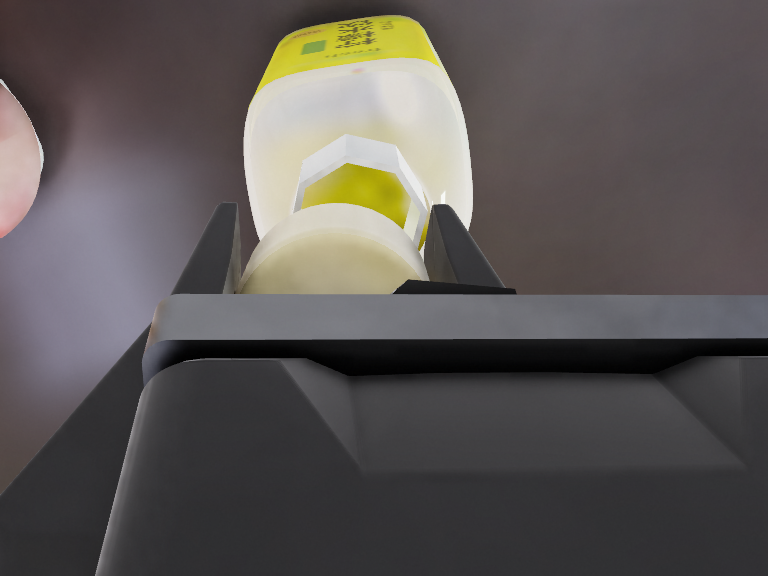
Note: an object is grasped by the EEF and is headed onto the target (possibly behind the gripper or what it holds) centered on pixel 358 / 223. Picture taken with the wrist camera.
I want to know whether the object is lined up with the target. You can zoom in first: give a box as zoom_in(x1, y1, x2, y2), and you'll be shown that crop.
zoom_in(130, 60, 530, 460)
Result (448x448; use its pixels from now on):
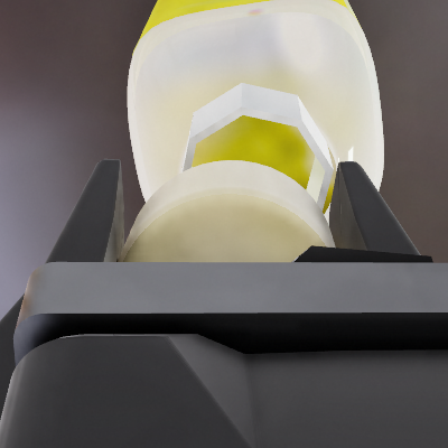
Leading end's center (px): (230, 263)
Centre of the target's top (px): (255, 182)
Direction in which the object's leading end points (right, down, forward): [-0.04, -0.28, 0.96]
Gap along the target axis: 24.4 mm
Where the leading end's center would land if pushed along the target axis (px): (231, 209)
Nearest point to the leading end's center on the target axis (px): (258, 234)

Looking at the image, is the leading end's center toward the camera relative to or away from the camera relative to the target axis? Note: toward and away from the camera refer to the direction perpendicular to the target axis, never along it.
Away

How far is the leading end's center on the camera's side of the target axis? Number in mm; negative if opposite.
-5.1

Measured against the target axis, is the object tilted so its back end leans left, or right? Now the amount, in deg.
0 deg

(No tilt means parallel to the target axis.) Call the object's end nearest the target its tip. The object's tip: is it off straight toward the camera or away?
Away, by 7°.

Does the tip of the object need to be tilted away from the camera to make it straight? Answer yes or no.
no
